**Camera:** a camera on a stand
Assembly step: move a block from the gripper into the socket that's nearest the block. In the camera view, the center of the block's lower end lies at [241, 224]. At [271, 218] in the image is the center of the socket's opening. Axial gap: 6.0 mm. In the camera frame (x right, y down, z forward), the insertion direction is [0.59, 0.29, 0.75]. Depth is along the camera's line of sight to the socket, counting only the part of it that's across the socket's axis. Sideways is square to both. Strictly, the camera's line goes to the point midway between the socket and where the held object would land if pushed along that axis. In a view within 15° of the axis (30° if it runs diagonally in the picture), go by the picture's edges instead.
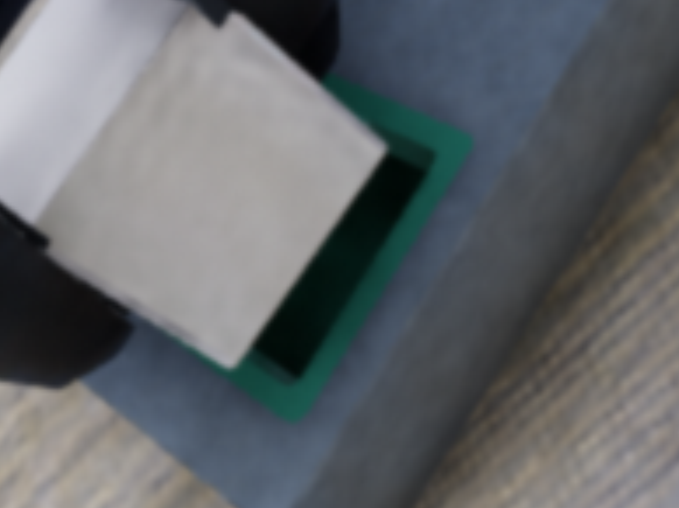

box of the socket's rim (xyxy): [125, 64, 439, 391]
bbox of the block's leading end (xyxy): [115, 95, 392, 376]
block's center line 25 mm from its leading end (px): [91, 105]
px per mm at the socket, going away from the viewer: 6.7
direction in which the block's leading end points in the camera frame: [0.70, 0.48, 0.53]
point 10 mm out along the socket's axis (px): [227, 191]
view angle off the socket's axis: 36.0°
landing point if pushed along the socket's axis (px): [267, 239]
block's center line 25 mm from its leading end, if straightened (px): [116, 146]

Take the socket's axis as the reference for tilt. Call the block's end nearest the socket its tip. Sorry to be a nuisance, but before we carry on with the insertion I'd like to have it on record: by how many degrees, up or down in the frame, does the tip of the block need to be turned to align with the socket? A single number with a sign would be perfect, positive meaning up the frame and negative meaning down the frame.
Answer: +5.1°

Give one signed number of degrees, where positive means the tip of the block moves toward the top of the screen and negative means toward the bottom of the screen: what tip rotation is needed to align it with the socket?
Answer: 5.1

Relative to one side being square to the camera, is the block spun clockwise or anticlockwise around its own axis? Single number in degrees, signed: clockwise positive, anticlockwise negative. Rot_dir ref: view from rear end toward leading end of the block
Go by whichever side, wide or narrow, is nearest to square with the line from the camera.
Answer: -5.7

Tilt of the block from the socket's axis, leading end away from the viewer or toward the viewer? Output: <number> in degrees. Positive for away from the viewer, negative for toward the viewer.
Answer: -17.6
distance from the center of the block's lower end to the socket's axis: 2.7 mm
